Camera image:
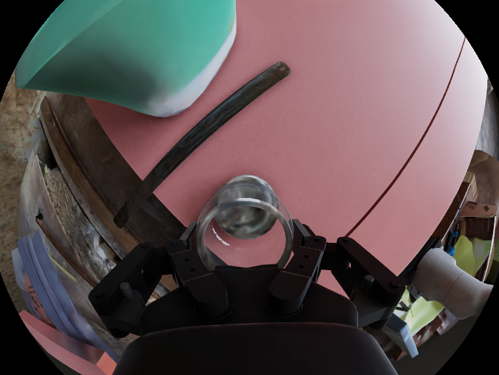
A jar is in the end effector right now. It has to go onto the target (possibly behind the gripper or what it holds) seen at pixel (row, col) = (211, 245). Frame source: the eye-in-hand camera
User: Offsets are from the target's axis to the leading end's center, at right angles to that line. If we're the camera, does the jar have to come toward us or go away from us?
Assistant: toward us
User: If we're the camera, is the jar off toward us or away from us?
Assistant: away from us
